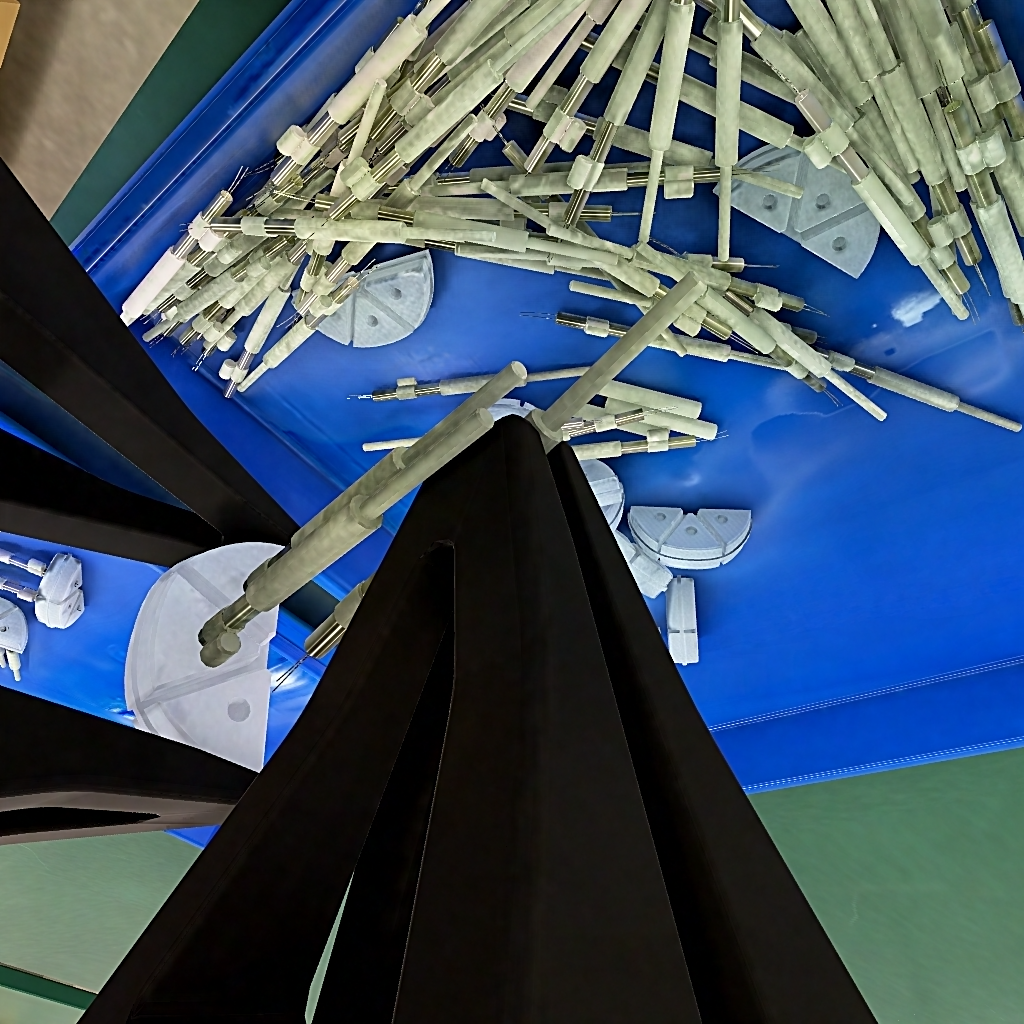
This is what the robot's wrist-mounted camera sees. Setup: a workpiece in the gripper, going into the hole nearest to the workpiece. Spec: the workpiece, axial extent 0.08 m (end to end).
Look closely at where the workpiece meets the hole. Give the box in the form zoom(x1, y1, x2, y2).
zoom(180, 560, 380, 760)
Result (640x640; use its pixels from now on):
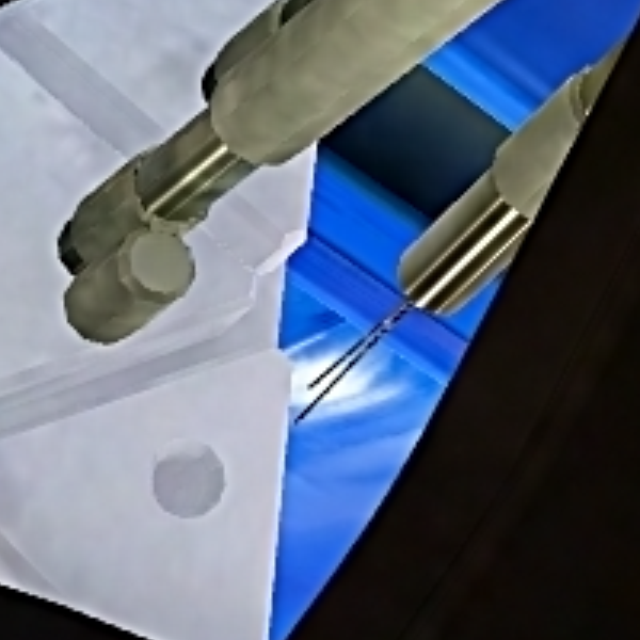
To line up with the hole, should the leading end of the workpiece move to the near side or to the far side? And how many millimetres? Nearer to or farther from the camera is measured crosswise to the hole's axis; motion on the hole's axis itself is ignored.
Near side, 2.6 mm
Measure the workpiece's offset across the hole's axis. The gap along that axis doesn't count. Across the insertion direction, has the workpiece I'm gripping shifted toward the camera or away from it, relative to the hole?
It has shifted away from the camera.
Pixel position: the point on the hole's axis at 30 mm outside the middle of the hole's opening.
(541, 254)
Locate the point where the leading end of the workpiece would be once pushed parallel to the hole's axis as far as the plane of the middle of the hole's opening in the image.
(228, 451)
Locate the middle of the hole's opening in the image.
(183, 479)
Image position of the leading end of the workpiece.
(303, 404)
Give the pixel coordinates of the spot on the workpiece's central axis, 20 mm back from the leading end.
(543, 174)
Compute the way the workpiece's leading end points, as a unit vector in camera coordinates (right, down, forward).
[-0.65, 0.59, 0.49]
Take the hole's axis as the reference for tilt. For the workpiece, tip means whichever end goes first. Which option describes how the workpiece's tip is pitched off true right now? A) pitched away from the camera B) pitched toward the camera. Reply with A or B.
B
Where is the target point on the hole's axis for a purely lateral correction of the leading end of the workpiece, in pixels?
(258, 432)
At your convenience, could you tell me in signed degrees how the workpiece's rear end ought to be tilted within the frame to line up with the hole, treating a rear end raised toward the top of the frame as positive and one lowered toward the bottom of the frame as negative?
-8°
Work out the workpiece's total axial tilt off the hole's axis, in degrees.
10°
